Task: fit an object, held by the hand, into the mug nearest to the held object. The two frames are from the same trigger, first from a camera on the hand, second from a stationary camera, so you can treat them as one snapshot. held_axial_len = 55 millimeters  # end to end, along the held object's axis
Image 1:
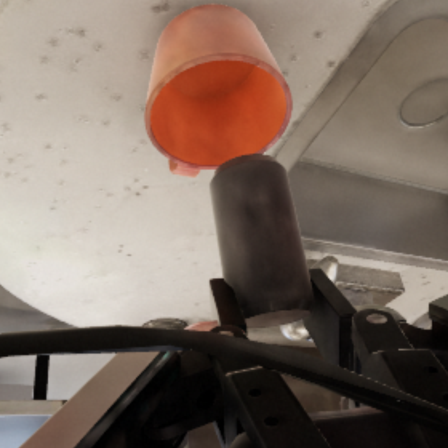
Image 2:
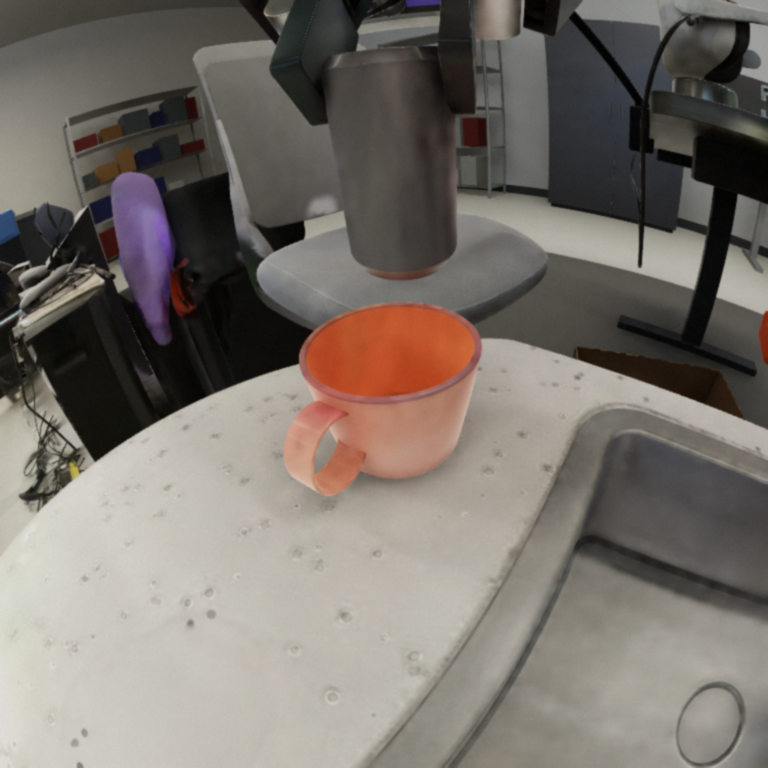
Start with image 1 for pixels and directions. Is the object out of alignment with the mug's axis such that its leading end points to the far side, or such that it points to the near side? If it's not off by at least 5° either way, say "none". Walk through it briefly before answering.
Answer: If it were straight, the object would be seen about 50° from end-on
It's seen about 61° from end-on
Its rear end leans 61 - 50 = 11° to the far side, so its leading end points to the near side
So: Near side
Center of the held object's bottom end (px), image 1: (245, 171)
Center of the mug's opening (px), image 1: (218, 120)
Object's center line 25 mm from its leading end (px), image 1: (257, 235)
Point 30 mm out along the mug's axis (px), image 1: (227, 179)
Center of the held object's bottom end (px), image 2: (404, 256)
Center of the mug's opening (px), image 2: (389, 341)
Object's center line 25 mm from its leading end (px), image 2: (396, 169)
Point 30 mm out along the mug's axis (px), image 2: (378, 248)
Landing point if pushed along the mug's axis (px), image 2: (411, 341)
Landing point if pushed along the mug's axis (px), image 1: (236, 118)
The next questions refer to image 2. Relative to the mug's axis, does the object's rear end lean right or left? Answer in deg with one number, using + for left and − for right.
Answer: 0
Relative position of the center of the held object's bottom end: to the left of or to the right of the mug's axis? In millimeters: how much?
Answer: Right, 6.7 mm
